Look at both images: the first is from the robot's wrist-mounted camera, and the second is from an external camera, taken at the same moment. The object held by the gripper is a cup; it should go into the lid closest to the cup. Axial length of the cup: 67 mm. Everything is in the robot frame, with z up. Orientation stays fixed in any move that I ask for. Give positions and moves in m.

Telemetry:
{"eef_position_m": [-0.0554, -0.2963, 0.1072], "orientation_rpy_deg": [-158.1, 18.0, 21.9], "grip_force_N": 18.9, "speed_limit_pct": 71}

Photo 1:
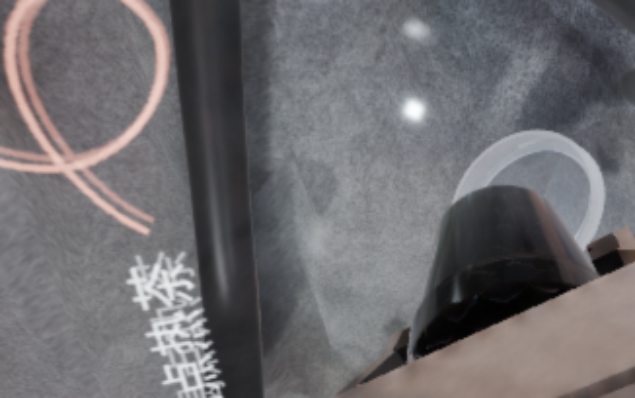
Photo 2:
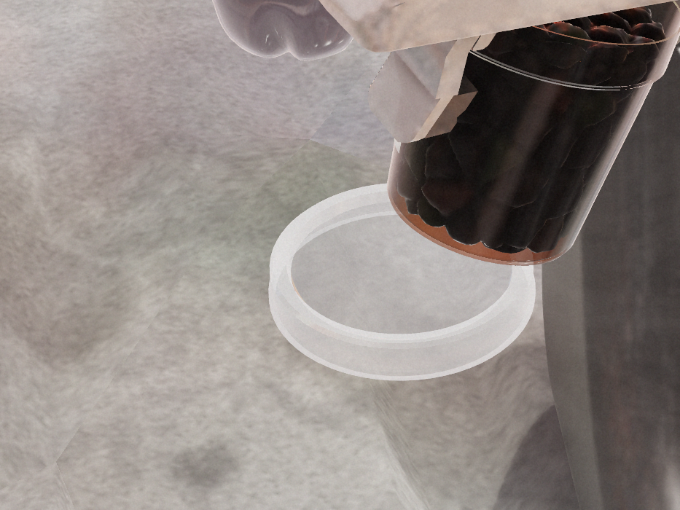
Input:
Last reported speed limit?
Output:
71%
